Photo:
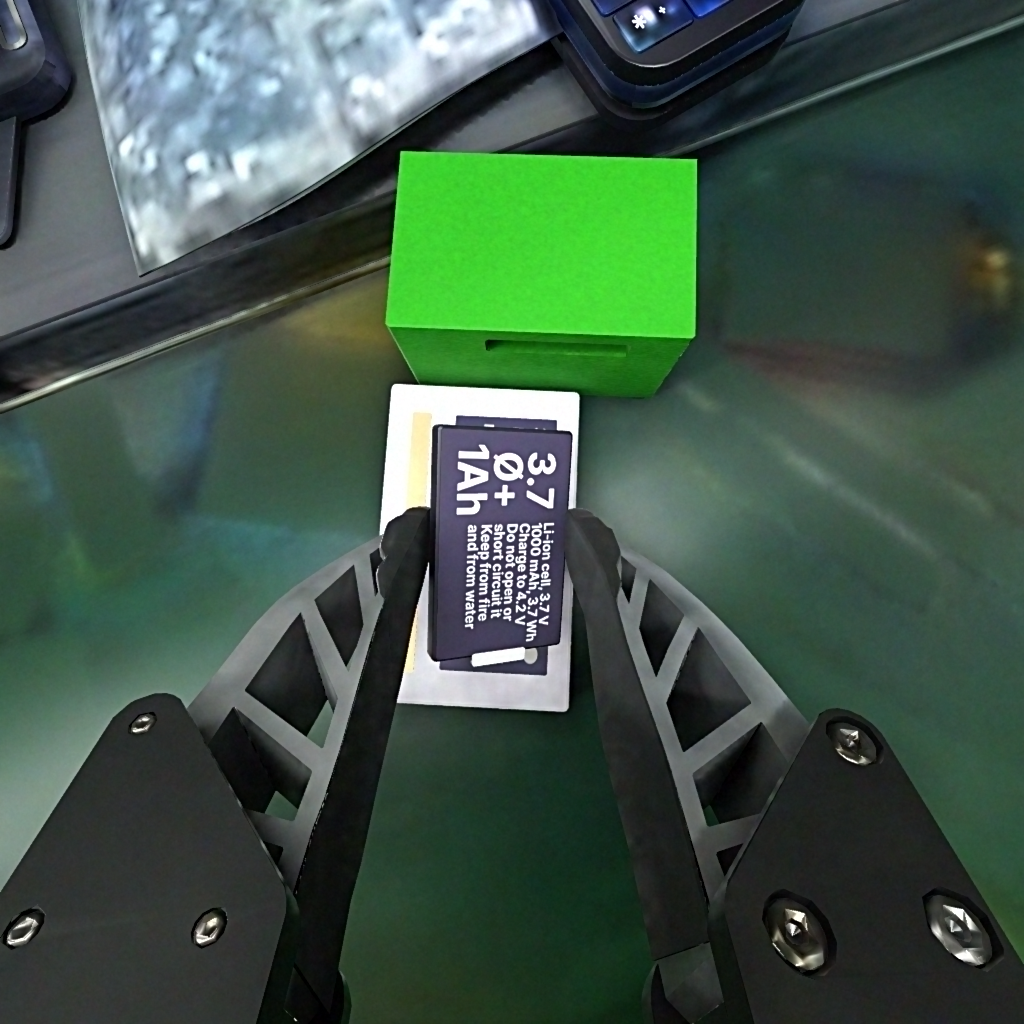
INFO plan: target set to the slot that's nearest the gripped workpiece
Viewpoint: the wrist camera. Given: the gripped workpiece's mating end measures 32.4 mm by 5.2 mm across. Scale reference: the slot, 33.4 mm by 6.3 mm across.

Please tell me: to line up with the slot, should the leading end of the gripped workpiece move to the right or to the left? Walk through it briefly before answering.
Leading end at (505, 427), slot at (557, 348)
Gap along the axis ≈ 20.6 mm
Pushed straight in, it lands at (510, 339)
Its miss has a component of 46.7 px to the left
Scale that way ≈ 4.37 px/mm
Offset = 46.7 / 4.37 = 10.7 mm
=> right

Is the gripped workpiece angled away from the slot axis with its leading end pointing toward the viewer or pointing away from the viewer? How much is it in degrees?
15° toward

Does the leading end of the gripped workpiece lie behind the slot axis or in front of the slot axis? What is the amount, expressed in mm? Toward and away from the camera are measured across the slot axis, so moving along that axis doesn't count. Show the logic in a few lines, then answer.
Leading end at (505, 427), slot at (557, 348)
Gap along the axis ≈ 20.6 mm
Pushed straight in, it lands at (510, 339)
Its miss has a component of 7.3 px toward the viewer
Scale that way ≈ 1.96 px/mm
Offset = 7.3 / 1.96 = 3.7 mm
=> 3.7 mm in front

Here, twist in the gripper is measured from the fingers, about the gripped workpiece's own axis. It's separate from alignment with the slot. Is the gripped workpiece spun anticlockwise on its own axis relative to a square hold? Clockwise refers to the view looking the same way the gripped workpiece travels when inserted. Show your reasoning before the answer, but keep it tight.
Across its leading end, its midline runs from (434, 423) to (569, 430)
Square in the fingers, that would run from (432, 424) to (578, 430)
So it's rolled about 23° clockwise
=> no

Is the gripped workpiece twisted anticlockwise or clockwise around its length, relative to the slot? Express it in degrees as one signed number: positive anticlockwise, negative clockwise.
-26
